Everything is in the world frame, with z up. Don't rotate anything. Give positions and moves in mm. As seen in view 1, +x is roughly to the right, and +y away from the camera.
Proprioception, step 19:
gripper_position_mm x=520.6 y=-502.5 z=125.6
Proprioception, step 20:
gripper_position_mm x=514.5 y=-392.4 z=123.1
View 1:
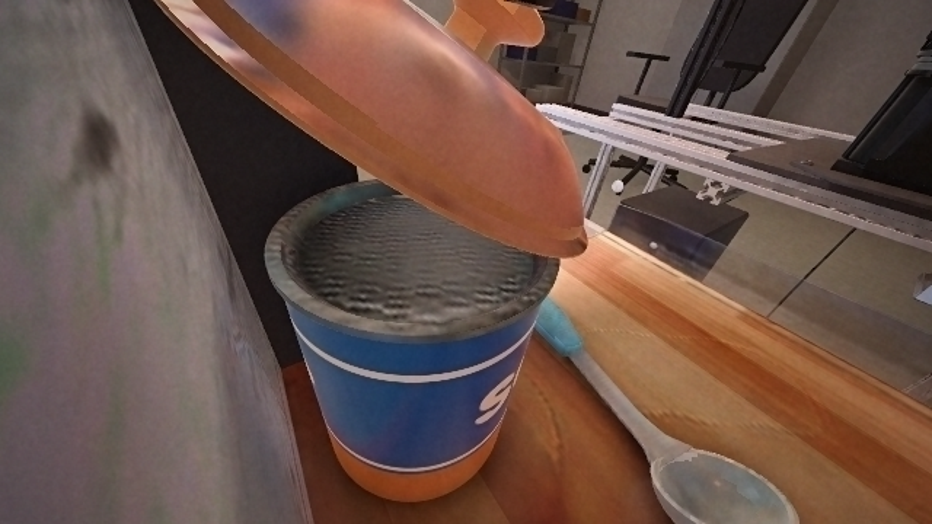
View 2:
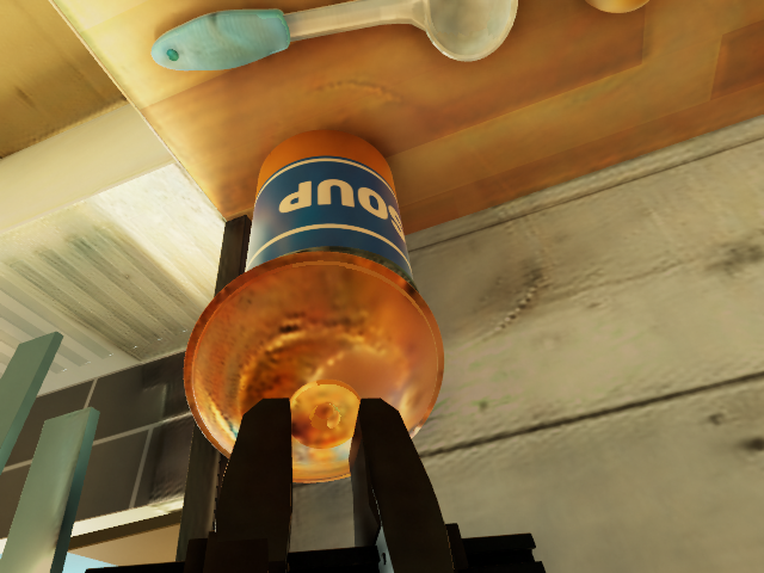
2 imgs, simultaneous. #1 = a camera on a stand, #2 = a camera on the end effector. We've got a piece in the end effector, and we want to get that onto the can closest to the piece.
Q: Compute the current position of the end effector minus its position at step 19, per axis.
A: x=-6.1 y=110.1 z=-2.5
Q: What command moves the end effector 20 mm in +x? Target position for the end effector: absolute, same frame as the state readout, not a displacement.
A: x=534.5 y=-392.4 z=123.1
